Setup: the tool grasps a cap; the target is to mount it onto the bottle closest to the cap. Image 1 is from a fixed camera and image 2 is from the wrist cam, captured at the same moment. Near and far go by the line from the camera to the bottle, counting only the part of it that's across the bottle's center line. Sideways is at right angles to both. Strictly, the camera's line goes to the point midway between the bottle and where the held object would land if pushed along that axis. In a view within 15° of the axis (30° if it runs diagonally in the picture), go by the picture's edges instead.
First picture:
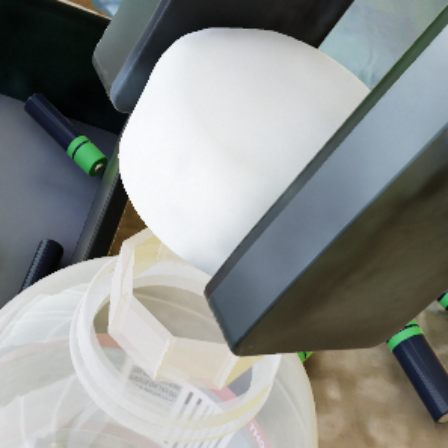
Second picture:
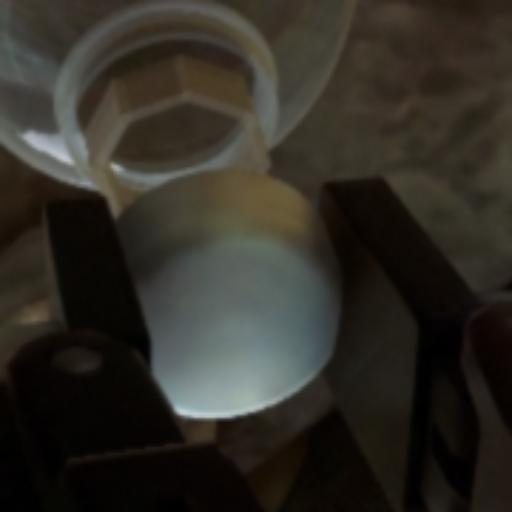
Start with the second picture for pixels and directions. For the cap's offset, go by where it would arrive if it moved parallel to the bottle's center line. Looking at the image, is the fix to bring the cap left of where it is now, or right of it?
The fix is to bring it left.
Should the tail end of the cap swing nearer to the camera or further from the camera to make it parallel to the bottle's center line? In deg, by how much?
further, 7°
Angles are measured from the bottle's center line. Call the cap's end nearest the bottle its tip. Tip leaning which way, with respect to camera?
Away from the camera.
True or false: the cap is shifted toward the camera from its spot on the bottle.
False
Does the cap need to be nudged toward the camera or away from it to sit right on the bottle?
Toward it
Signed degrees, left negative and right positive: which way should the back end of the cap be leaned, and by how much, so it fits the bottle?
-3°
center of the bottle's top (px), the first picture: (203, 282)
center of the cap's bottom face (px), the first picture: (241, 190)
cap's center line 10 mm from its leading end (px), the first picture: (287, 117)
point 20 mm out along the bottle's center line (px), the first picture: (256, 163)
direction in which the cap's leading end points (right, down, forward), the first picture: [-0.32, 0.54, 0.78]
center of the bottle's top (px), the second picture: (181, 168)
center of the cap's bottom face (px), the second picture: (210, 273)
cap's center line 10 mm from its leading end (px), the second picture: (227, 324)
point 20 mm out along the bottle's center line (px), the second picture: (204, 278)
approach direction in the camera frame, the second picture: [-0.03, -0.71, 0.70]
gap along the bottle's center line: 17.6 mm
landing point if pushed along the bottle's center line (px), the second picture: (189, 177)
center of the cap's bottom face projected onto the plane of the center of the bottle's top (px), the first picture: (196, 291)
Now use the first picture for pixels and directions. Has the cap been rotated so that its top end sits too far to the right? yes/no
yes
